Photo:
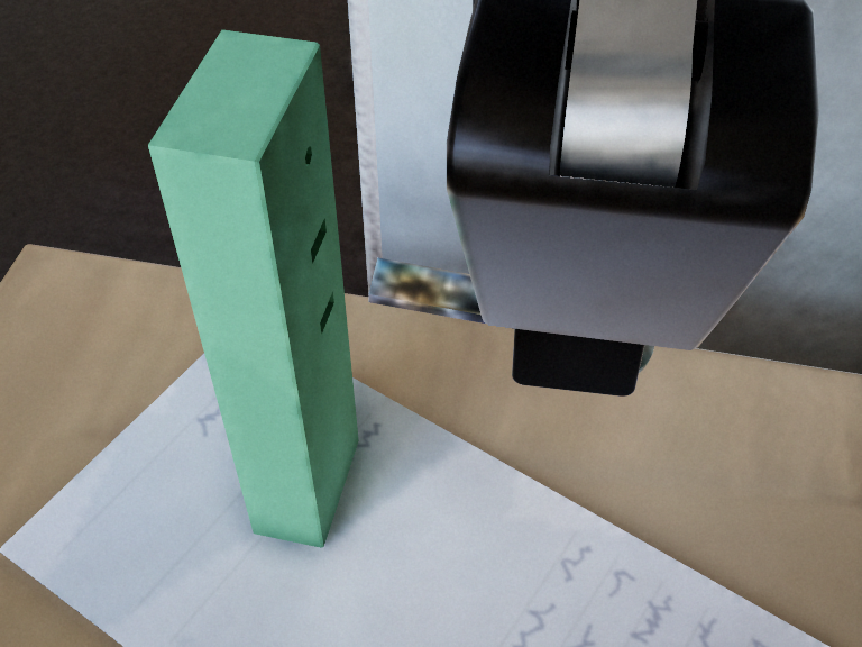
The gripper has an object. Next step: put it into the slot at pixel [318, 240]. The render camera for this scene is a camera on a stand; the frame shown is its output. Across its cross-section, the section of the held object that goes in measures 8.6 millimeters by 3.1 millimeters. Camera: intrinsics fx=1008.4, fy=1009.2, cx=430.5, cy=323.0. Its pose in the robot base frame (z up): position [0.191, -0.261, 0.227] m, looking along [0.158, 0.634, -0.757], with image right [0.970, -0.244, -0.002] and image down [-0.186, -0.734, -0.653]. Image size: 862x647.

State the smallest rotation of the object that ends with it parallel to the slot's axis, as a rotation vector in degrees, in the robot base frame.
[-2, -5, -3]

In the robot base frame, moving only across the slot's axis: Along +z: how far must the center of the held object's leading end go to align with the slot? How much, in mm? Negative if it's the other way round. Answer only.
-1

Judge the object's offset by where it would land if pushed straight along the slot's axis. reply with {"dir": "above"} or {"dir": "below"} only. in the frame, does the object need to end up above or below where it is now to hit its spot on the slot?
{"dir": "above"}

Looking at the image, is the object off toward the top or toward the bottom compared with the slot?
It's off toward the bottom of the image.

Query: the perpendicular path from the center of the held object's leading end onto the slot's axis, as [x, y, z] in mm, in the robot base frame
[3.8, 7.5, -0.8]

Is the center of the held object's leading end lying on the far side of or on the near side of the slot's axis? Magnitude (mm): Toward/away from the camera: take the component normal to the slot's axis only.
Near side, 6 mm

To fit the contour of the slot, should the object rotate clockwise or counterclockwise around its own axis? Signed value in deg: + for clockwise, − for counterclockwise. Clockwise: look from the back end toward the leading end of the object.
10

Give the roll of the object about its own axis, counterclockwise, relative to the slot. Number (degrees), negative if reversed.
10

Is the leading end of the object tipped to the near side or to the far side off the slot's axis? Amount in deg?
Near side, 6°

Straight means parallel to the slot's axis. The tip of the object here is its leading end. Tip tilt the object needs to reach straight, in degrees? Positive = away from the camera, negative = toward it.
+6°

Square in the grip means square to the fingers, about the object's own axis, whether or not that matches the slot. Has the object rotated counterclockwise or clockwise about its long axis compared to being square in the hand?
Counterclockwise

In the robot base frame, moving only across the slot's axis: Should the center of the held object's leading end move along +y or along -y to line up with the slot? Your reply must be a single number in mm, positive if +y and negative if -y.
8

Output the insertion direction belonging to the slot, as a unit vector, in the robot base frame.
[-0.89, 0.45, 0.00]

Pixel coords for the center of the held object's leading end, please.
x=372, y=279

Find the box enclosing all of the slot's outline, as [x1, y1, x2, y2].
[310, 217, 326, 264]

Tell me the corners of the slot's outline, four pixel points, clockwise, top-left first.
x=324, y=217, x=326, y=231, x=312, y=264, x=310, y=250

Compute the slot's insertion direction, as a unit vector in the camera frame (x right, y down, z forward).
[-0.97, -0.17, 0.15]

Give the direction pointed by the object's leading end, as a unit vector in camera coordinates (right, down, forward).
[-0.98, -0.18, 0.03]

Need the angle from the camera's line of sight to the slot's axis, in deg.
75°

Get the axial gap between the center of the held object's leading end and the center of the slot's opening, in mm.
13 mm

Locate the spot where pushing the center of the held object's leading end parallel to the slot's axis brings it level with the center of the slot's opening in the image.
x=305, y=268

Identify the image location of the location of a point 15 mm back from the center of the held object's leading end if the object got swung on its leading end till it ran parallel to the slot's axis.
x=450, y=292
